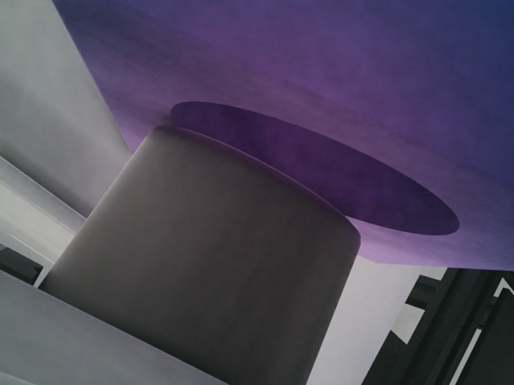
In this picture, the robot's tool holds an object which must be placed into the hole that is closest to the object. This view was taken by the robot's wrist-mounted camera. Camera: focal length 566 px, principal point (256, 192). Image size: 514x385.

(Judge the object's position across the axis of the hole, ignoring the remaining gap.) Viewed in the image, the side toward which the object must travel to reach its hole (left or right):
Right
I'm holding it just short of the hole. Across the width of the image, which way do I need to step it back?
To the right.
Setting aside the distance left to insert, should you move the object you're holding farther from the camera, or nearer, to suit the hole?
Nearer
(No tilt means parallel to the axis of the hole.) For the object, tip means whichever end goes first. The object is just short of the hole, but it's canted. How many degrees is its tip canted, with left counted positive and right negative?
-5°
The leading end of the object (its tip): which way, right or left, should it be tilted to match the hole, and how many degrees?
Left, 5°
